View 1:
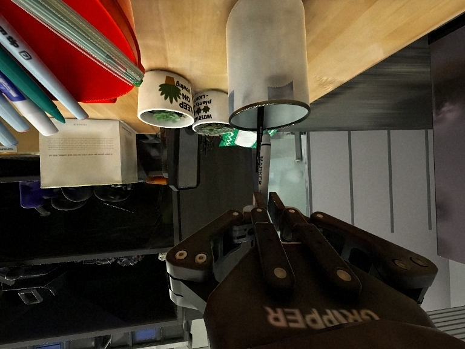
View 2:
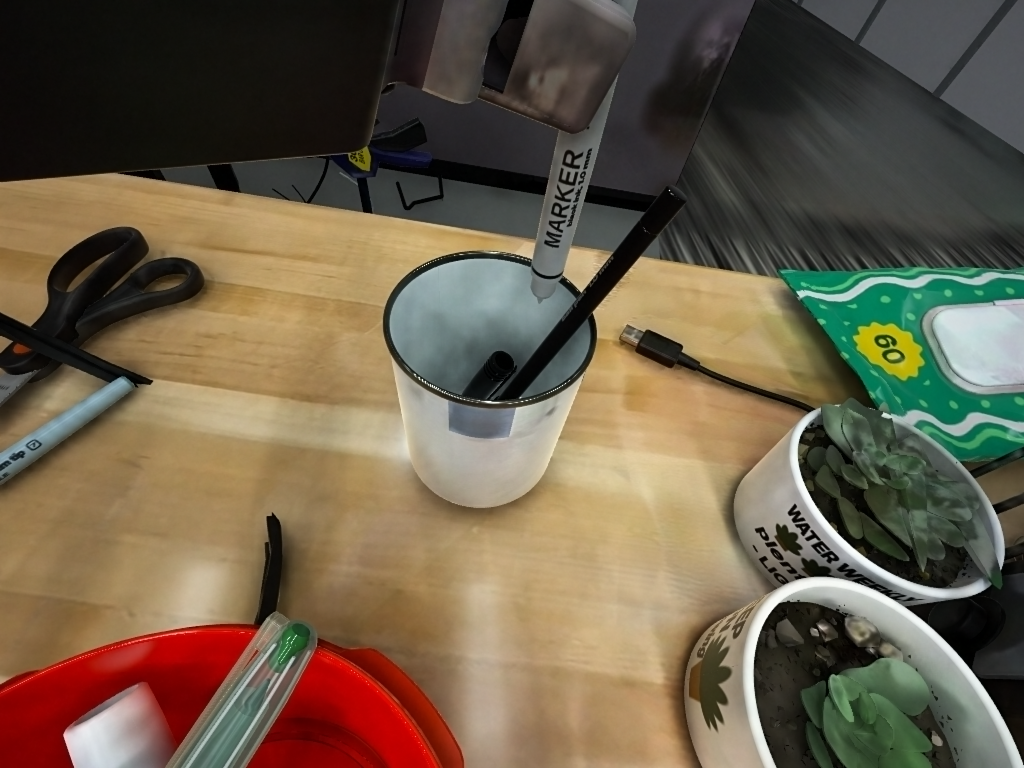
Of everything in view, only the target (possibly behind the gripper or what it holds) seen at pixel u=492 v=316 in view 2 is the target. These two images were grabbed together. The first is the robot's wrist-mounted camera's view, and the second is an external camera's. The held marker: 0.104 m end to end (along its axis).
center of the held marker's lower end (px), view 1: x=266, y=128
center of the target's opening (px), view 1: x=267, y=120
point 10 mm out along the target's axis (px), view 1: x=268, y=131
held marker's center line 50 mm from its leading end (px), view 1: x=264, y=176
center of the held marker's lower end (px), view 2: x=539, y=302
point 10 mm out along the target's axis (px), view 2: x=494, y=294
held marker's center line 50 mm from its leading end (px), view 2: x=570, y=173
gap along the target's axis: 2.9 mm
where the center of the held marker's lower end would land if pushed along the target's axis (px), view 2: x=538, y=308
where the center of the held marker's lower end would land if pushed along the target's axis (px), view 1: x=266, y=126

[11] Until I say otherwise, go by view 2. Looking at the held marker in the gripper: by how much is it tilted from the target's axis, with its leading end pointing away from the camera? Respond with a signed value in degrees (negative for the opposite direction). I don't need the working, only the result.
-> 5

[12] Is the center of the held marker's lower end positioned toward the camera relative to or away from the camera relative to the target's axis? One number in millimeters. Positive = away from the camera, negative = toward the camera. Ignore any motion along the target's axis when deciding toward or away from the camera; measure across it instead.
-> 7.3

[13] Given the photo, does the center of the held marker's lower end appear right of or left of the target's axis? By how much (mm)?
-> right, 15.4 mm

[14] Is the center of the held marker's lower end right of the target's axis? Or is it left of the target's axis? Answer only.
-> right
